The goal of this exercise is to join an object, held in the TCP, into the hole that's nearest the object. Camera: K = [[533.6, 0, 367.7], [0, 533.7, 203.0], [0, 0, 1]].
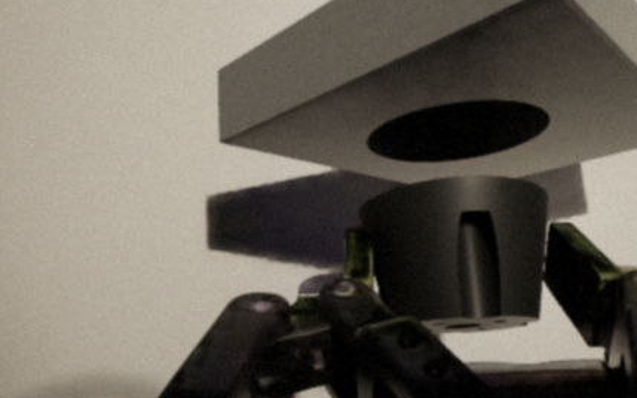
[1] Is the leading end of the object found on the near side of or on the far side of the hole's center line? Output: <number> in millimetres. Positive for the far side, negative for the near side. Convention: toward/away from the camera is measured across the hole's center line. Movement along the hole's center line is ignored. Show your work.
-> Leading end at (451, 211), hole at (456, 136)
Gap along the axis ≈ 28.7 mm
Pushed straight in, it lands at (442, 130)
Its miss has a component of 7.6 px to the near side
Scale that way ≈ 0.9 px/mm
Offset = 7.6 / 0.9 = 8.4 mm
=> -8.4

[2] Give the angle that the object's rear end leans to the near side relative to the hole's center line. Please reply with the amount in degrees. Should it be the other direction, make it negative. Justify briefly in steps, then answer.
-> If it were straight, the object would be seen about 80° from end-on
It's seen about 72° from end-on
Its rear end leans 80 - 72 = 8° to the near side, so its leading end points to the far side
=> 8

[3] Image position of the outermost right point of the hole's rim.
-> (549, 123)

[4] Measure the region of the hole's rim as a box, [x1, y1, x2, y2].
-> [366, 100, 549, 162]

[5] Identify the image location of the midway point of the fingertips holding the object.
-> (455, 245)

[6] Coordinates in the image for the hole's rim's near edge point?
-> (453, 102)

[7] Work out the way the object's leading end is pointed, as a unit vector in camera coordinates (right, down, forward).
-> [-0.05, -0.94, 0.33]

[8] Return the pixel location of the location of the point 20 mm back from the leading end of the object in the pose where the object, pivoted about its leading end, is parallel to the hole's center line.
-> (457, 271)

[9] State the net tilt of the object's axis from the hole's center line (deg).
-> 8°
